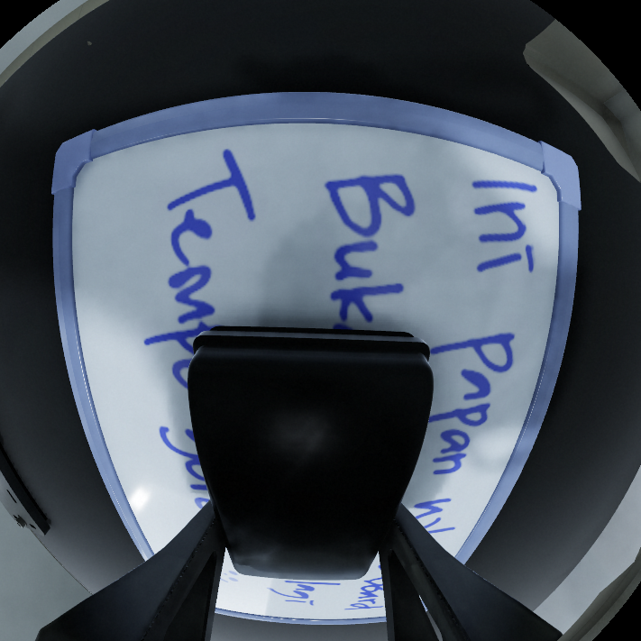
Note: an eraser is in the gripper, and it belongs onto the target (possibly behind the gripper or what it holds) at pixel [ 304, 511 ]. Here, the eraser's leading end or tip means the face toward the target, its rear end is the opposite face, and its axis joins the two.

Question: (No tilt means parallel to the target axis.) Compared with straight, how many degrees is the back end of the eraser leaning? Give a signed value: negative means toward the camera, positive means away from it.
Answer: +6°
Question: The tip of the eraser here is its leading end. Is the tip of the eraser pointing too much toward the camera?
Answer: Yes
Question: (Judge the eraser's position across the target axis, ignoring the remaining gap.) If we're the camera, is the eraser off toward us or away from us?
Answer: toward us
